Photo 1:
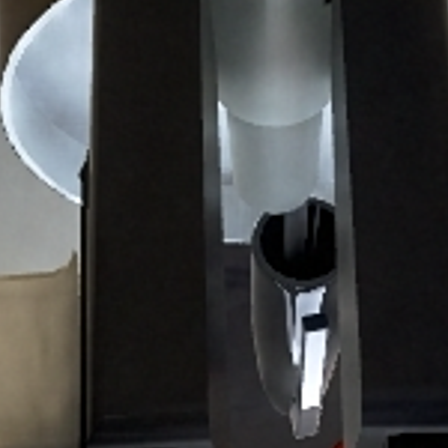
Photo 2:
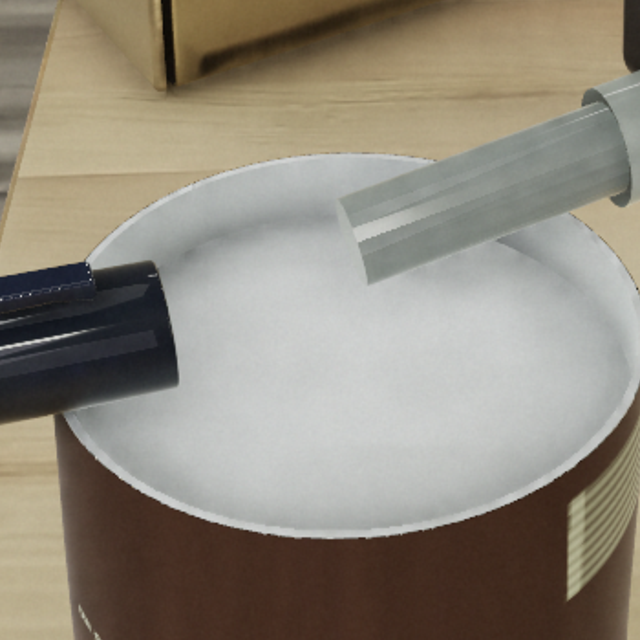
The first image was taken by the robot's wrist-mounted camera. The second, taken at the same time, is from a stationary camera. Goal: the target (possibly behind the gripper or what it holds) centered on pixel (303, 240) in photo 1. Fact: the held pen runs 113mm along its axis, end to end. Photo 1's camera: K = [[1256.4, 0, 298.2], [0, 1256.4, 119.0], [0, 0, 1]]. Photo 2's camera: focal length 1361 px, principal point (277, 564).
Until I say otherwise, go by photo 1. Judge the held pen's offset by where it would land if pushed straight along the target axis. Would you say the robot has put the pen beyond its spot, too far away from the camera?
No
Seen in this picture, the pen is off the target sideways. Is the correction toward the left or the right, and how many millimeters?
Toward the right, 3.5 mm
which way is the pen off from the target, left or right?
left
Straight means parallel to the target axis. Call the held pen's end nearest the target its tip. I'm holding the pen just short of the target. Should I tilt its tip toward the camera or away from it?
Toward the camera.
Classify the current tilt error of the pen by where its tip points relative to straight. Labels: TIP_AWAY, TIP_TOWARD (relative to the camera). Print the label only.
TIP_AWAY
